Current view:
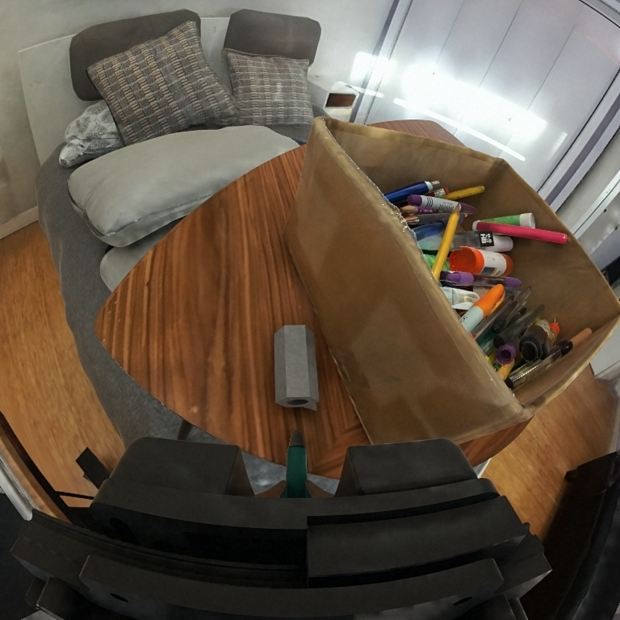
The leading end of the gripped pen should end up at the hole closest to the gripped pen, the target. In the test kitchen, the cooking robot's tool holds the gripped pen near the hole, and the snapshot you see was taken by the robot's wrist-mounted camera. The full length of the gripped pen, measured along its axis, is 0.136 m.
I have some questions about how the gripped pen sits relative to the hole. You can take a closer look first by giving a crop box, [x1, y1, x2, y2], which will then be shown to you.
[230, 370, 390, 530]
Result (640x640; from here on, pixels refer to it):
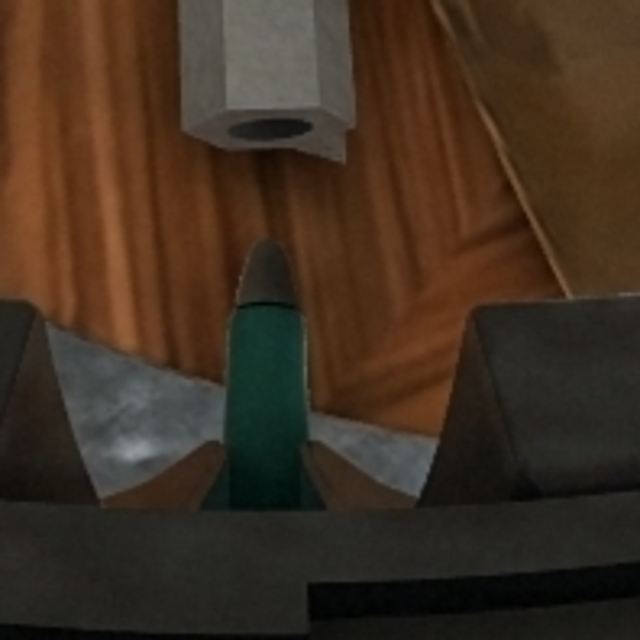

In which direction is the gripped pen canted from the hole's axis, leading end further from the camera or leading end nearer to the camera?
Further

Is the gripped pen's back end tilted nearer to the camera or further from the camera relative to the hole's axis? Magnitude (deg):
10° nearer

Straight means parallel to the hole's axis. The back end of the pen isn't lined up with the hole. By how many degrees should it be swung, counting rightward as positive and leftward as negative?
+4°

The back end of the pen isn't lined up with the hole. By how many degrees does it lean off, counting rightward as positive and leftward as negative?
-4°
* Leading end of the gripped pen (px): [268, 241]
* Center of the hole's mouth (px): [269, 129]
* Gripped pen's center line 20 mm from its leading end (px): [266, 382]
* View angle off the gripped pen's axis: 70°
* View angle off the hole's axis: 74°
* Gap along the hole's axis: 15.4 mm
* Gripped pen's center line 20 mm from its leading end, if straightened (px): [276, 386]
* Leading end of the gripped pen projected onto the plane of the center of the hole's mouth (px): [262, 133]
